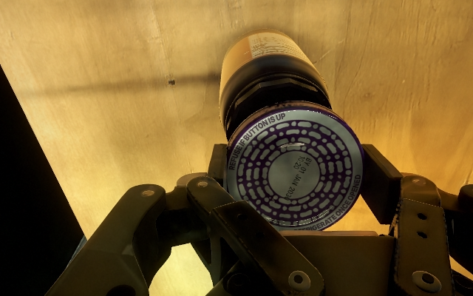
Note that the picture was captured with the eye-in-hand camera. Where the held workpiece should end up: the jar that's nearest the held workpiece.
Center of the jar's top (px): [281, 134]
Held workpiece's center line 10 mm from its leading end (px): [294, 177]
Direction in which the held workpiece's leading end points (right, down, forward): [0.00, -0.31, 0.95]
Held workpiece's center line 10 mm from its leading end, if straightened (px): [294, 181]
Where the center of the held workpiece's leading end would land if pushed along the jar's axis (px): [283, 141]
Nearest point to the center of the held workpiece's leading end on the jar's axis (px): [288, 160]
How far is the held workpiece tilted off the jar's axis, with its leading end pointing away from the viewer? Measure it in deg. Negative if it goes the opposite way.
12
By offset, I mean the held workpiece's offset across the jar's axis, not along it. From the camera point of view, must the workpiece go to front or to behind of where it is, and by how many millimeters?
To front, 5 mm
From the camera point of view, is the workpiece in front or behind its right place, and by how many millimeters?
Behind, 5 mm
